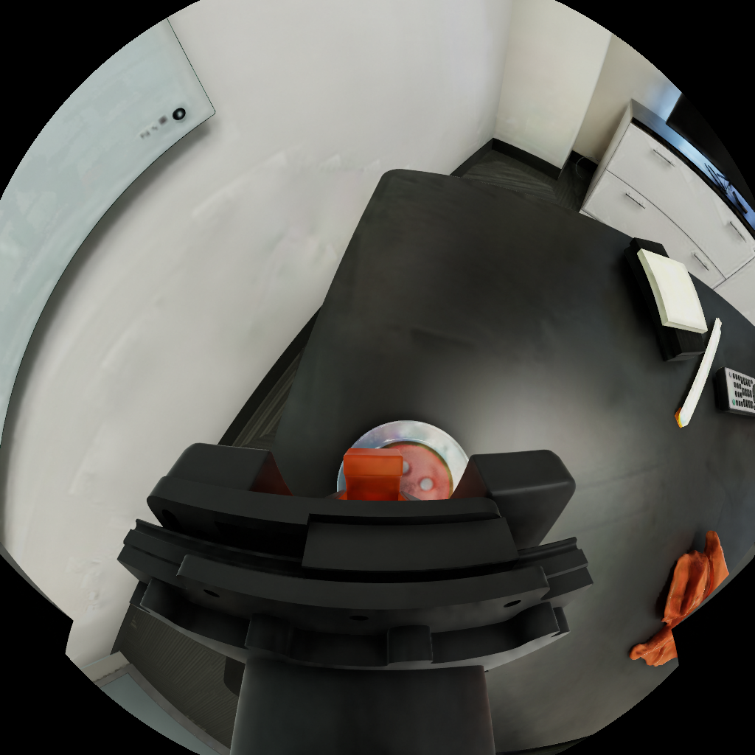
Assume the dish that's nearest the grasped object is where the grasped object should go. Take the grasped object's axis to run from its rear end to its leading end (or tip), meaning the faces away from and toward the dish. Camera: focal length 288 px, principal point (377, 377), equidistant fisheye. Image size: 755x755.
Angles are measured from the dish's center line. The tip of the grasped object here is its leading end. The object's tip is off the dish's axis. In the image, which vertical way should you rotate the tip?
Down
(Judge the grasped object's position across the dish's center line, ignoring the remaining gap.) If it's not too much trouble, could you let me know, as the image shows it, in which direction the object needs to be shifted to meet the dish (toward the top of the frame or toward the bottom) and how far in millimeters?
Toward the top of the frame, 3.9 mm
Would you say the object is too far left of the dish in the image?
Yes
